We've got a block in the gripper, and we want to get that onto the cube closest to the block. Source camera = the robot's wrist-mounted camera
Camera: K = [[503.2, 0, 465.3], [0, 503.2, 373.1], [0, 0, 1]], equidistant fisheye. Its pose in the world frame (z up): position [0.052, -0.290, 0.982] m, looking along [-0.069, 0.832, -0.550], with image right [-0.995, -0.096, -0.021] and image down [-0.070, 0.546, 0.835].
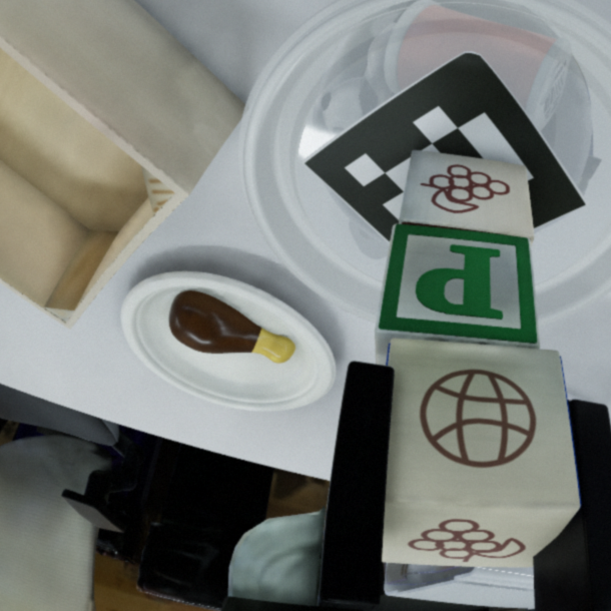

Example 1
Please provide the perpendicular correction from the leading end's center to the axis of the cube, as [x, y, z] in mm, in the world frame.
[3.2, 2.0, 0.0]
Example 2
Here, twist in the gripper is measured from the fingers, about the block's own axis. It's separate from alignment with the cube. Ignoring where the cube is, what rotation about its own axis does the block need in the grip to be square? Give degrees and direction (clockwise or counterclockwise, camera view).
8° clockwise
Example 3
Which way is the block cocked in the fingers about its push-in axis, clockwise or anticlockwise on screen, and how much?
anticlockwise, 8°
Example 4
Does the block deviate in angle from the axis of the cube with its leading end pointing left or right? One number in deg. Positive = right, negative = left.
-1
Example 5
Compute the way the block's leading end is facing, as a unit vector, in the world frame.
[0.01, 0.09, -1.00]
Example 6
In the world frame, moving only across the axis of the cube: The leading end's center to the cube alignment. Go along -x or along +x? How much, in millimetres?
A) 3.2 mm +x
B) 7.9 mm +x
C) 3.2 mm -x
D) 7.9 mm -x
A
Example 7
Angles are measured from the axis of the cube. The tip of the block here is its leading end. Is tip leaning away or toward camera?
away
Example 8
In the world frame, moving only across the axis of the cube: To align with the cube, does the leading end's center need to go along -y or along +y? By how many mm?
+y, 2.0 mm
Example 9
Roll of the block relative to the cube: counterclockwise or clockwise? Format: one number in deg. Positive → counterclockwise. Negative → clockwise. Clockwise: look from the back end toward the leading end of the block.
1
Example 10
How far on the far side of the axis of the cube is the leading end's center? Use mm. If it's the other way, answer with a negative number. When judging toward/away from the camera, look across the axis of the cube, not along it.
-1.8
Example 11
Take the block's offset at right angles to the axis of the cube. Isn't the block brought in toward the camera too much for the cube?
Yes
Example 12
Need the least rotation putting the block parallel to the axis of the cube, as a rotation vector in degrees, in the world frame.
[-5, 1, 0]
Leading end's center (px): (466, 393)
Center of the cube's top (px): (450, 383)
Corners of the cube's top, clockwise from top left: (372, 330), (542, 345), (509, 423), (376, 412)
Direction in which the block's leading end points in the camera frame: [0.00, -0.78, 0.62]
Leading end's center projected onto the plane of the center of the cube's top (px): (467, 378)
